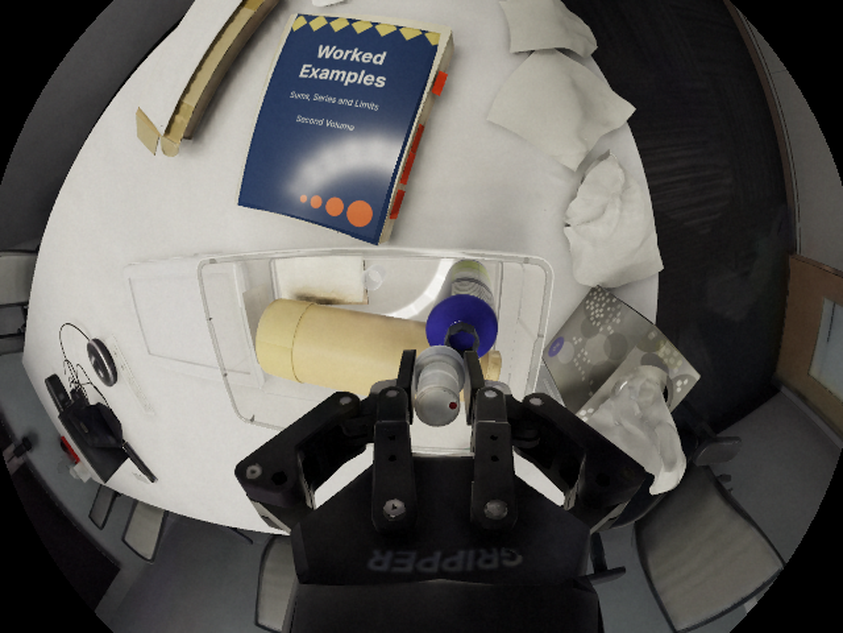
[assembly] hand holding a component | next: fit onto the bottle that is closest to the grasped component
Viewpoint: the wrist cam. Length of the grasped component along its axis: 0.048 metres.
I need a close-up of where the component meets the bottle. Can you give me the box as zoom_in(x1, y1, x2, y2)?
zoom_in(350, 270, 540, 460)
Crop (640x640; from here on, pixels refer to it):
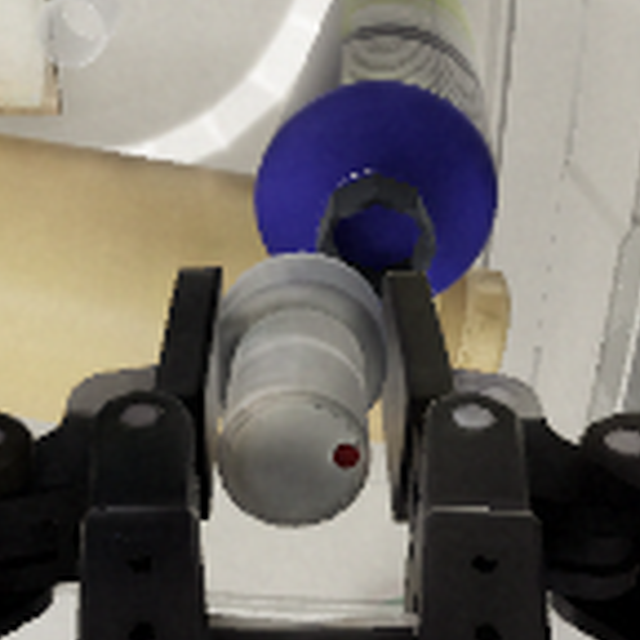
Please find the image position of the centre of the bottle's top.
(377, 252)
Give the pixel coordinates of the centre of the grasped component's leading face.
(300, 334)
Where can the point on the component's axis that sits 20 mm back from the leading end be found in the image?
(302, 378)
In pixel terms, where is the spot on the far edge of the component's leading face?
(300, 412)
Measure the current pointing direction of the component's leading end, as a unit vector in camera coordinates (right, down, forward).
[0.04, -0.16, 0.99]
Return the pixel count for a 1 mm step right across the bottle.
5.3
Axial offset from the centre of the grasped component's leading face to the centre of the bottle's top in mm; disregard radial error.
29.5 mm
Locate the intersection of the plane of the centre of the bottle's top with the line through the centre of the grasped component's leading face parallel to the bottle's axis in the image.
(306, 253)
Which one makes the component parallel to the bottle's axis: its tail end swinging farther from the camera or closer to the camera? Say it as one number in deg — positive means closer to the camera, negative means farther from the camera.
-12
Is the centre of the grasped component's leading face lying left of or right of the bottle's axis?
Left
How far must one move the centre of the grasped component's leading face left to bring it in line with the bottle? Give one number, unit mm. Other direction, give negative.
-13.3
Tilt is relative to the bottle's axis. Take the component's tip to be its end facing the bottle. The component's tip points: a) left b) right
a
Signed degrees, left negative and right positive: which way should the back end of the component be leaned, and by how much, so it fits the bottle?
-4°
